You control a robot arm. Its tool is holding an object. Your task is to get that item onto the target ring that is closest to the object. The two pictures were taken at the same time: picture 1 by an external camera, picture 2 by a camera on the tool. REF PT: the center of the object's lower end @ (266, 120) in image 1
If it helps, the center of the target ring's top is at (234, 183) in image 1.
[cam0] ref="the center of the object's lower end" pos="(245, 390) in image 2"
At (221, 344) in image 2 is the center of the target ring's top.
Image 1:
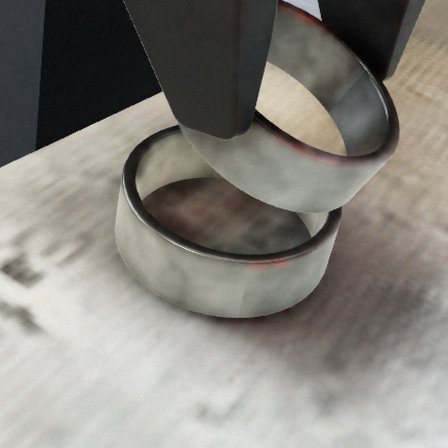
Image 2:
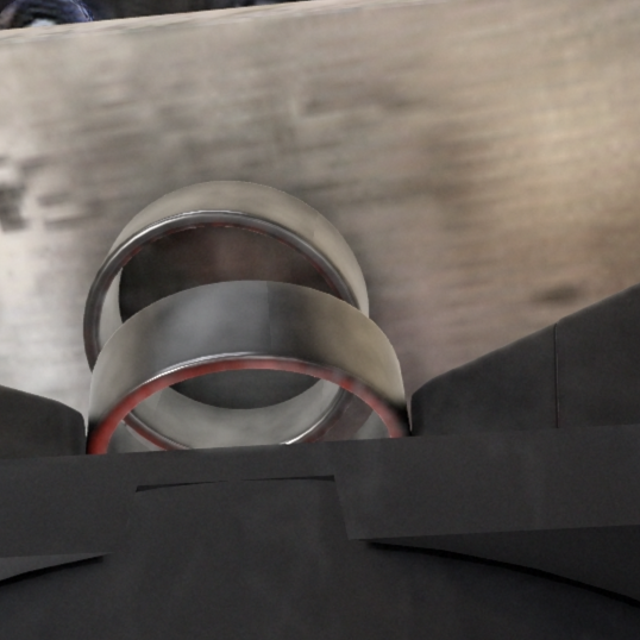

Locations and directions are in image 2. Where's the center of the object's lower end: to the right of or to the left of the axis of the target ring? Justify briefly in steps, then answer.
Leading end at (245, 390), target ring at (221, 344)
Gap along the axis ≈ 11.5 mm
Pushed straight on, it lands at (255, 348)
Its miss has a component of 33.9 px right
Scale that way ≈ 7.59 px/mm
Offset = 33.9 / 7.59 = 4.5 mm
=> right

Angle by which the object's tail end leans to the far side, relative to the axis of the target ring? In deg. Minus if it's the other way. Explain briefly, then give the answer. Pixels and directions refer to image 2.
Leading end at (245, 390)
10 mm back along its center line: (248, 454)
If it were straight, that would be at (235, 432)
The difference has a component of 21.4 px to the far side
At about 7.35 px/mm, that's 21.4 / 7.35 = 2.9 mm
Its tail end leans asin(2.9 / 10) = 17° that way, so its leading end points to the near side
=> 17
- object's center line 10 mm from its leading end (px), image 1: (298, 80)
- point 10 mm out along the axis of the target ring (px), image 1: (245, 135)
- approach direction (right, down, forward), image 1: [-0.20, 0.86, 0.48]
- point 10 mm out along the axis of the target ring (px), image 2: (210, 380)
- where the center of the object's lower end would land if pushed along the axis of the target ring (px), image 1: (253, 174)

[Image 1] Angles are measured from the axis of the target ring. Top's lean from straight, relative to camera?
5° toward the camera.

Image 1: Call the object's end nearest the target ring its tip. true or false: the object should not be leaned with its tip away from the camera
true

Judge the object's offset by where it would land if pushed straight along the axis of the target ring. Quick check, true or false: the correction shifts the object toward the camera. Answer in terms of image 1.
True
